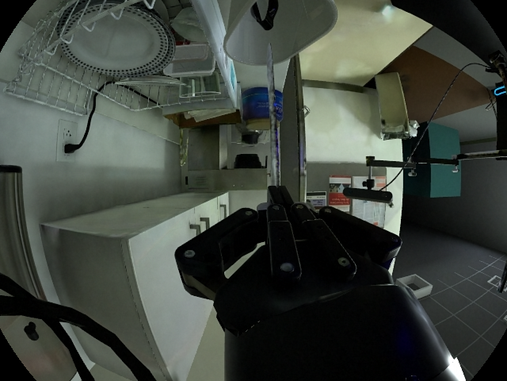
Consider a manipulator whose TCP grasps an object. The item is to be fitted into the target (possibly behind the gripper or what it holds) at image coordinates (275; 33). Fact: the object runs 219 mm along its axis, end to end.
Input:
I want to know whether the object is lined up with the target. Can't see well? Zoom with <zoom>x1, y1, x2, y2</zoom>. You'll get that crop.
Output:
<zoom>200, 0, 380, 180</zoom>
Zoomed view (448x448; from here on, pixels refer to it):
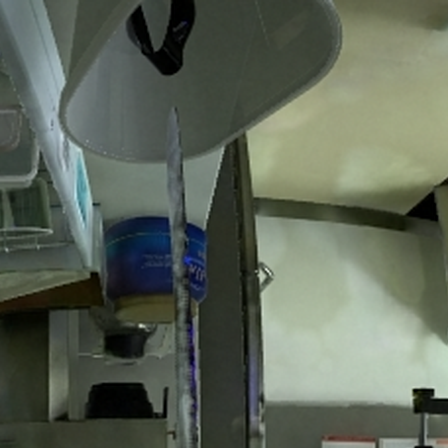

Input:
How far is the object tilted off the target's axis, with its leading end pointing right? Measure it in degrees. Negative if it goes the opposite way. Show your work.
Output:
Leading end at (172, 109)
50 mm back along its center line: (176, 173)
If it were straight, that would be at (176, 187)
The difference has a component of 1.7 px right
At about 2.12 px/mm, that's 1.7 / 2.12 = 0.8 mm
Its tail end leans asin(0.8 / 50) = 1° that way, so its leading end points left
Final answer: -1

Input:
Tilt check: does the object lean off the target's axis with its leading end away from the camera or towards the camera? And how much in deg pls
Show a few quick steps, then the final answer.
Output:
If it were straight, the object would be seen about 52° from end-on
It's seen about 39° from end-on
Its tail end leans 52 - 39 = 13° towards the camera, so its leading end points away from the camera
Final answer: Away, 13°

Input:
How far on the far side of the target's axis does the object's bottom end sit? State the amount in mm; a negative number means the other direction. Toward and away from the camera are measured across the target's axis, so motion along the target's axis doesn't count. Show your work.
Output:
Leading end at (172, 109), target at (187, 84)
Gap along the axis ≈ 0.8 mm
Pushed straight in, it lands at (172, 108)
Its miss has a component of 23.7 px away from the camera
Scale that way ≈ 1.17 px/mm
Offset = 23.7 / 1.17 = 20.3 mm
Final answer: +20.3

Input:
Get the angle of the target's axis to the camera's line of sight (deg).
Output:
49°

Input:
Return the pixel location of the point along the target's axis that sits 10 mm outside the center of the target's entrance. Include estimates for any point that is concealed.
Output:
(188, 98)
